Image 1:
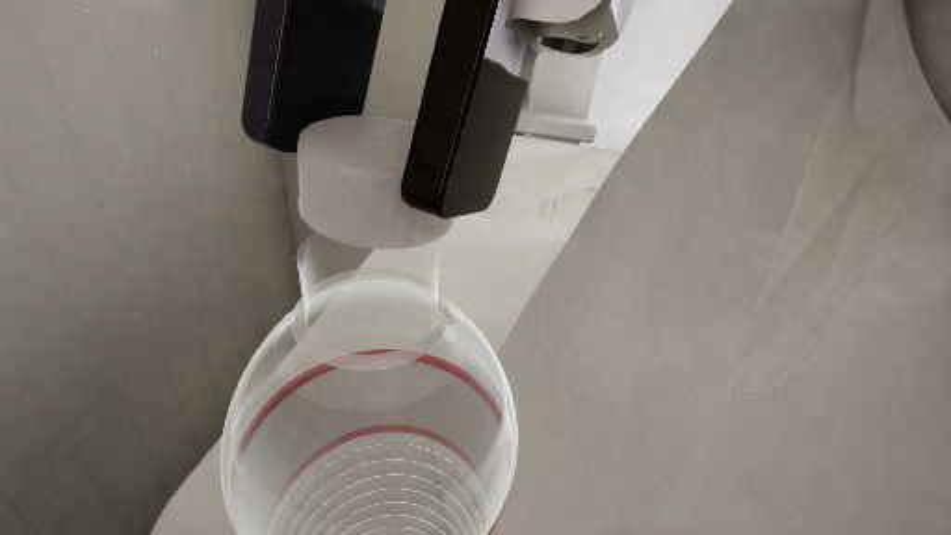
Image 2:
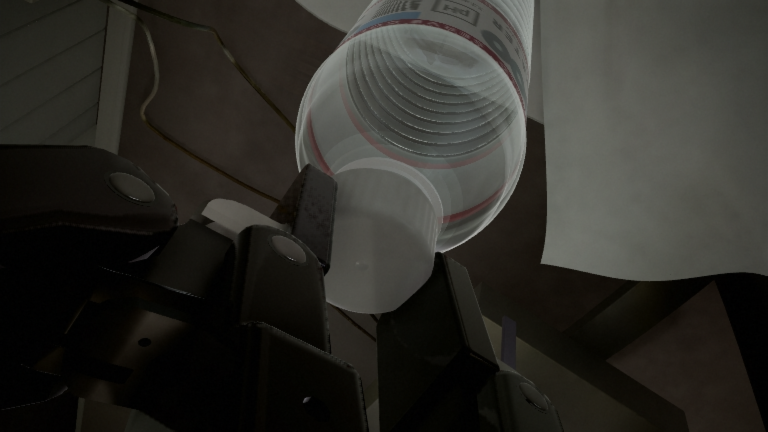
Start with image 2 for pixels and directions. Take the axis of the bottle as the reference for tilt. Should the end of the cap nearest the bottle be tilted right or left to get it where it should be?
right
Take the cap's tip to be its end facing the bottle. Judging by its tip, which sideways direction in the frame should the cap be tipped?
Right
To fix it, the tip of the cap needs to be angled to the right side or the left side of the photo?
It needs to be angled to the right side.
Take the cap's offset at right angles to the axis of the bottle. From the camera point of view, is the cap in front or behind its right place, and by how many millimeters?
In front, 8 mm
